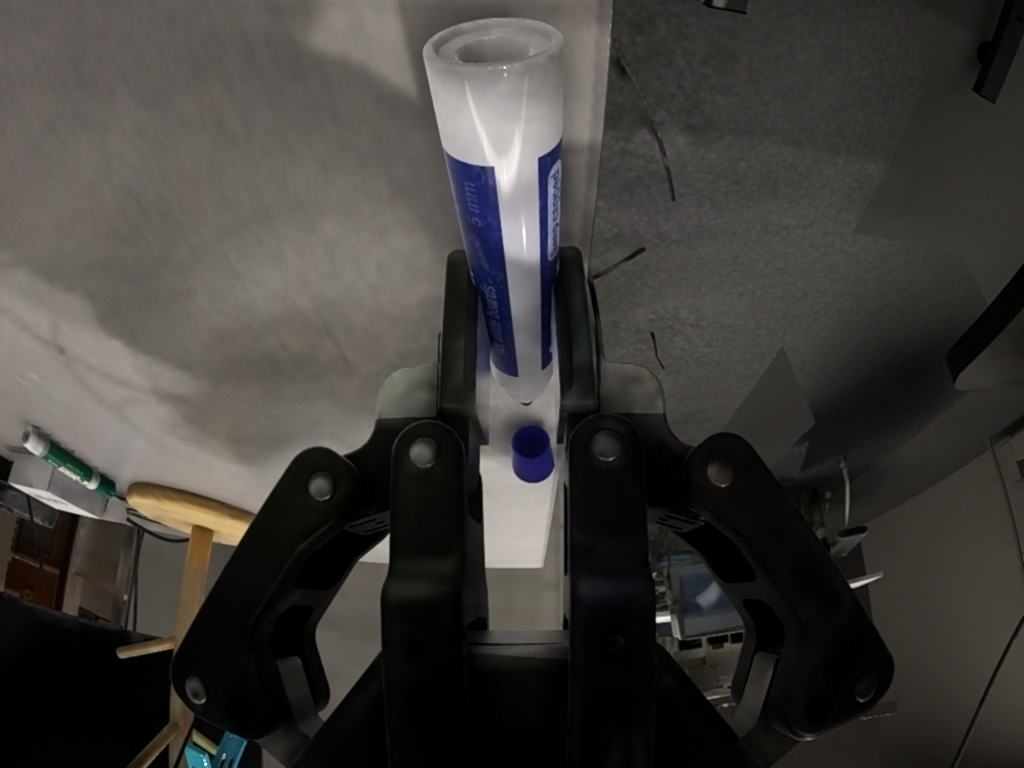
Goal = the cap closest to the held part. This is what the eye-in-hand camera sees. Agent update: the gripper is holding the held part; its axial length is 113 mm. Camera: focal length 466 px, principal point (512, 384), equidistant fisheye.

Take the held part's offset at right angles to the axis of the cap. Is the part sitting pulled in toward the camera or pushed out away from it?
Pulled in toward the camera, 3.2 mm.

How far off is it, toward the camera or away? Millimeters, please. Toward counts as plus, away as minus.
+3.2 mm

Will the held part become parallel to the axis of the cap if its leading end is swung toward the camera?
Yes

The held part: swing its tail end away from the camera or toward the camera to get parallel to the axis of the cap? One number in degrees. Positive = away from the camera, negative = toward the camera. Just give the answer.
6

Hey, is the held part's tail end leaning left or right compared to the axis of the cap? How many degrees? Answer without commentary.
1° right

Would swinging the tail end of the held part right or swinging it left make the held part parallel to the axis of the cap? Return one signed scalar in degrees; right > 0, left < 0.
-1

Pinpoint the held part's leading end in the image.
(527, 402)

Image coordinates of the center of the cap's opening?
(530, 442)

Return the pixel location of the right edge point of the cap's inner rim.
(547, 440)

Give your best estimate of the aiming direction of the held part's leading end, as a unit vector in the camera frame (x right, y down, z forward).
[0.06, 0.43, 0.90]

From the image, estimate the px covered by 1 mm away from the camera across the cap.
2.3

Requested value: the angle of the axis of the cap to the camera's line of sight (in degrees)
24

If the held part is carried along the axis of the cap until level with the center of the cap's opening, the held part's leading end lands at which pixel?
(532, 449)

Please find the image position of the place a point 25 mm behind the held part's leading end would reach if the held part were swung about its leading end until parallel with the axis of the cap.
(522, 357)
